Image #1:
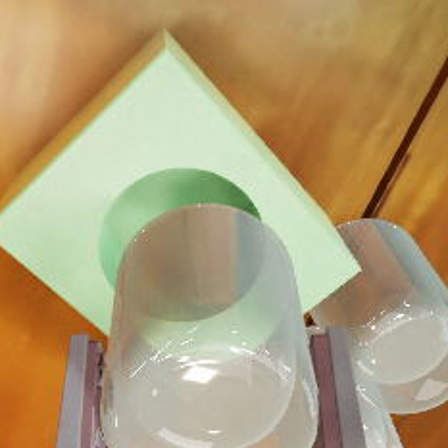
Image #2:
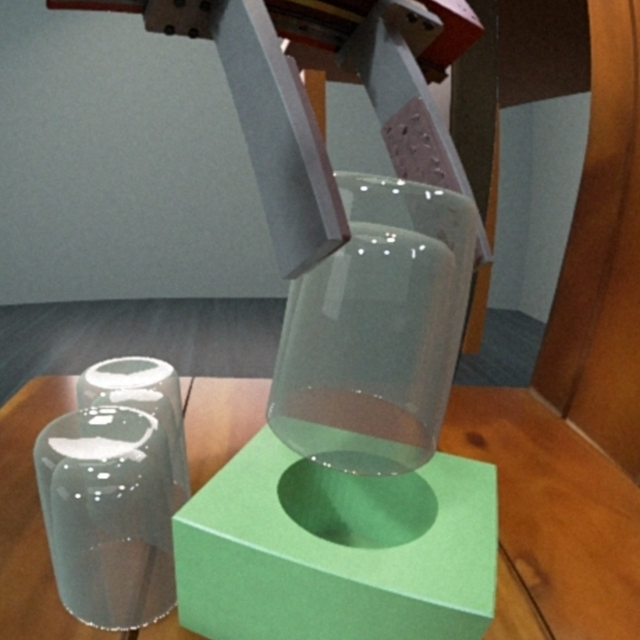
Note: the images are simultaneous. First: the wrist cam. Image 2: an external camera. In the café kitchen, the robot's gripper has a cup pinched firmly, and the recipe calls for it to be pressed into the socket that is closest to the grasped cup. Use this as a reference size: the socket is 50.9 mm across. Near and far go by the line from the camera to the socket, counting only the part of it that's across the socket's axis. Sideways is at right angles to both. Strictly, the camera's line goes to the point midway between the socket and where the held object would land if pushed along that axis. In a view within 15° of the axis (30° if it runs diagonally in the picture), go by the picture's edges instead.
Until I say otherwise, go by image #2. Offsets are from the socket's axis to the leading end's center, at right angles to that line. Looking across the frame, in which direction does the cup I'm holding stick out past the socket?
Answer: To the left.
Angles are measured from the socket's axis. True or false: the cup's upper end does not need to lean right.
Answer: true
